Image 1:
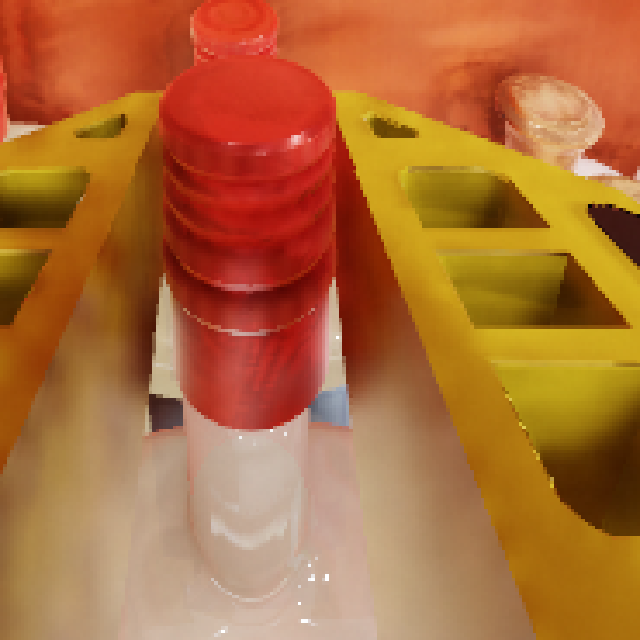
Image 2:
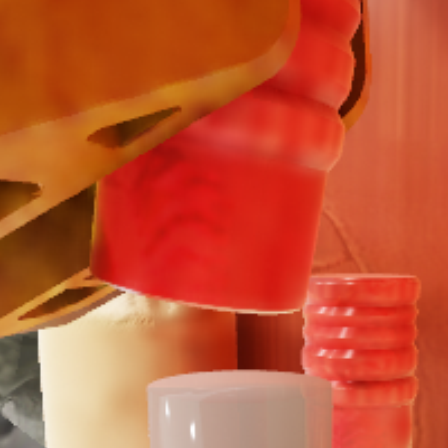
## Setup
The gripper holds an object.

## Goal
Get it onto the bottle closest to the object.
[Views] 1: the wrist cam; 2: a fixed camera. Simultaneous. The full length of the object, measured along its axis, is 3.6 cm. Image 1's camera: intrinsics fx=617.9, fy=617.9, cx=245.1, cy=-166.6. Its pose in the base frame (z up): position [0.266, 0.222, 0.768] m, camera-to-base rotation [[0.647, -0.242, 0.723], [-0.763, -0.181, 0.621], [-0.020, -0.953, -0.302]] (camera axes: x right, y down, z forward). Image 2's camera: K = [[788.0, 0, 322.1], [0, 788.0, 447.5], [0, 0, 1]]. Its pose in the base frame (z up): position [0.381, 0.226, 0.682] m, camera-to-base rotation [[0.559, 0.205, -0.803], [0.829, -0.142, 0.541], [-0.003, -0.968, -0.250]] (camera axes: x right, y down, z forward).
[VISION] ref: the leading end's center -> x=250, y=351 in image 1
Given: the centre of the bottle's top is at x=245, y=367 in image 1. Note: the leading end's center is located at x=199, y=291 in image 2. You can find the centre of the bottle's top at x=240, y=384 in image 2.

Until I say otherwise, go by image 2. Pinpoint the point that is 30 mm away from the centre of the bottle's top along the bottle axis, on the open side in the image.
x=231, y=56
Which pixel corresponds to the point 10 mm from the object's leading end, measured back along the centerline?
x=213, y=185
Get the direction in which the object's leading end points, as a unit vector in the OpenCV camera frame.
[-0.18, 0.94, 0.30]
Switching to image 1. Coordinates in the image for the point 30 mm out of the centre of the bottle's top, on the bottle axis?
x=240, y=206
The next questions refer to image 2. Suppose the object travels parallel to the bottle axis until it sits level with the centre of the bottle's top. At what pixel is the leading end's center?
x=203, y=383
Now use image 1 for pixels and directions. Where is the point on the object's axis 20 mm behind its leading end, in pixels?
x=248, y=213
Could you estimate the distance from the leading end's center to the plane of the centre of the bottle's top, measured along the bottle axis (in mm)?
9.1
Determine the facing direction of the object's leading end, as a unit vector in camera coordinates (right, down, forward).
[0.01, 0.99, 0.12]
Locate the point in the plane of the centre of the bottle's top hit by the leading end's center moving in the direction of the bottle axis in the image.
x=251, y=397
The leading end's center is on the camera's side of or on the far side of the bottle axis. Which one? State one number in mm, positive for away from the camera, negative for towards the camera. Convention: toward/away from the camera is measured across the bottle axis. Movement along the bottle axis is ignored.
-3.7
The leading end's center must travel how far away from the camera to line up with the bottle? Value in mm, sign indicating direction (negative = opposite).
3.7
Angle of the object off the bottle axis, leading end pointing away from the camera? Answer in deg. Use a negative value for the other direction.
-11
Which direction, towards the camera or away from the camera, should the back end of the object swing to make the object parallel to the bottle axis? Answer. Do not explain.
towards
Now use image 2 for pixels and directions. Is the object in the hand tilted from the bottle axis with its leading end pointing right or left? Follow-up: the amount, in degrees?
10° left
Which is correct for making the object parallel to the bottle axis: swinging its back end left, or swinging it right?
left
